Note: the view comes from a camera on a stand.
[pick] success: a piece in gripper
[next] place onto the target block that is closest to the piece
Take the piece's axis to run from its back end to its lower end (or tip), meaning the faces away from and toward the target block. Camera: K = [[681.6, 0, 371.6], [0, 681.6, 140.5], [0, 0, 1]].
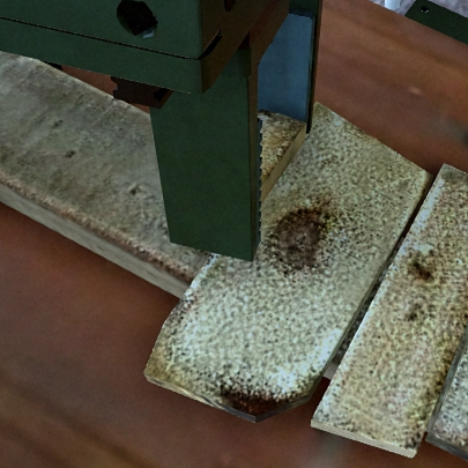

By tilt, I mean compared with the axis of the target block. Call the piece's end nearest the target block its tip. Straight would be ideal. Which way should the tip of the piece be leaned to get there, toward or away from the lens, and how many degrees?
Away from the lens, 14.3°
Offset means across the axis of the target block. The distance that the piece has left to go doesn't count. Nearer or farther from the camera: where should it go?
nearer
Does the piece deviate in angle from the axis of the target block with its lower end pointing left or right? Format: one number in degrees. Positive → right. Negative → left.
-4.4
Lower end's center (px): (249, 179)
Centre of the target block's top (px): (300, 249)
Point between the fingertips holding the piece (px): (247, 176)
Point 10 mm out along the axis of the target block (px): (300, 234)
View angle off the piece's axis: 45.6°
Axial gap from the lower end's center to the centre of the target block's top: 10 mm
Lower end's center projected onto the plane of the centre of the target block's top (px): (250, 196)
